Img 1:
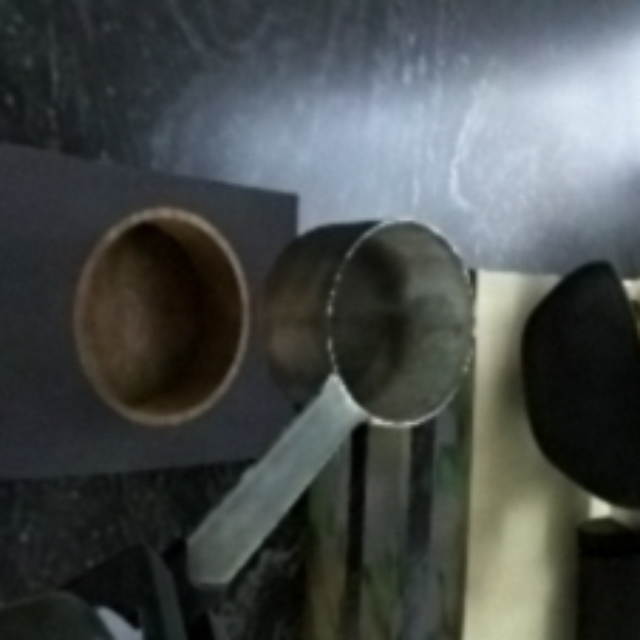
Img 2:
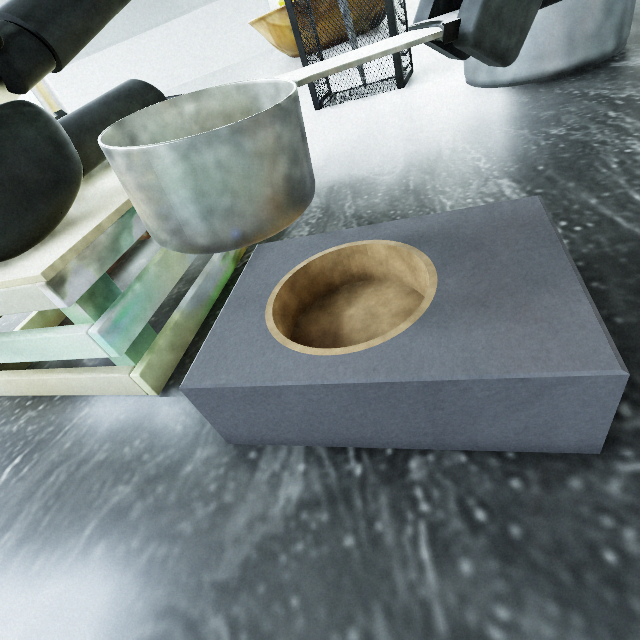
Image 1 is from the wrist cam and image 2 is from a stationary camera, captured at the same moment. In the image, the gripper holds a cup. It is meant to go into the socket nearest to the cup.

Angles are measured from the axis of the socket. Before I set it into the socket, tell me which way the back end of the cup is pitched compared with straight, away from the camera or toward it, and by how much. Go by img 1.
Toward the camera by 7°

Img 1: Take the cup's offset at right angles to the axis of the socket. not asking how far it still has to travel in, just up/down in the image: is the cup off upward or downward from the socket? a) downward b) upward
b

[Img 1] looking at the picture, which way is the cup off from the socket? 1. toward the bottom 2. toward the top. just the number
2

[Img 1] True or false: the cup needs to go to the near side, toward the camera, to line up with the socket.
True

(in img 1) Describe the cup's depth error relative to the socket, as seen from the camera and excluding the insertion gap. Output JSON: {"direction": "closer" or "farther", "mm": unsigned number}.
{"direction": "farther", "mm": 21.2}
